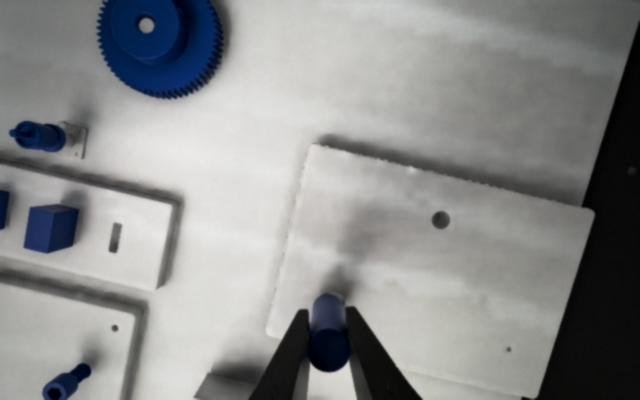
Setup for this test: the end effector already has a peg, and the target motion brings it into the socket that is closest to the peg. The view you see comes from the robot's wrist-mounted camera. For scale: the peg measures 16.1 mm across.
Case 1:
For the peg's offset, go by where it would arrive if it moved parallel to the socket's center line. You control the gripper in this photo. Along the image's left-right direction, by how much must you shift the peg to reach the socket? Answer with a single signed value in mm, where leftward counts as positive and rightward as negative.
-2.0 mm
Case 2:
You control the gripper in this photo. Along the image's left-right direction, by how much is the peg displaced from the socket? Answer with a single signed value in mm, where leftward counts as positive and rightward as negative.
+2.0 mm
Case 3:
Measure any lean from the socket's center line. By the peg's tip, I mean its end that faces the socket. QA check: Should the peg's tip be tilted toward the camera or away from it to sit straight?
The tip should be tilted 7° toward the camera.
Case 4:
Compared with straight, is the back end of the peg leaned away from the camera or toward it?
Toward the camera
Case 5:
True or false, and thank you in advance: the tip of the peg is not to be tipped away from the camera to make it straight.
True
